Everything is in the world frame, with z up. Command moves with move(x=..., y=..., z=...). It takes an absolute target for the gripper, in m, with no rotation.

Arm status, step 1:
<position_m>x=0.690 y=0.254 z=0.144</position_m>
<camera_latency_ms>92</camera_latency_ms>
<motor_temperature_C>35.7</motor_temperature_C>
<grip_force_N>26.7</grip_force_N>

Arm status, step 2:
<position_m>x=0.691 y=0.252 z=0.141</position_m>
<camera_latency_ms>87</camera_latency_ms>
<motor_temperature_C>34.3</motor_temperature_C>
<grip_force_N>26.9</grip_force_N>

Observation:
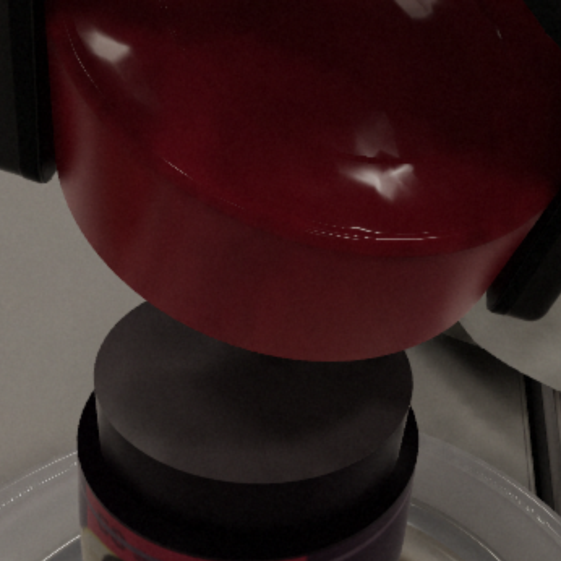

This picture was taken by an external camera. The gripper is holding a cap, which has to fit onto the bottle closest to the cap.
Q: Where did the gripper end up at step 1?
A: x=0.690 y=0.254 z=0.144
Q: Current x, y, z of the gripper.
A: x=0.691 y=0.252 z=0.141
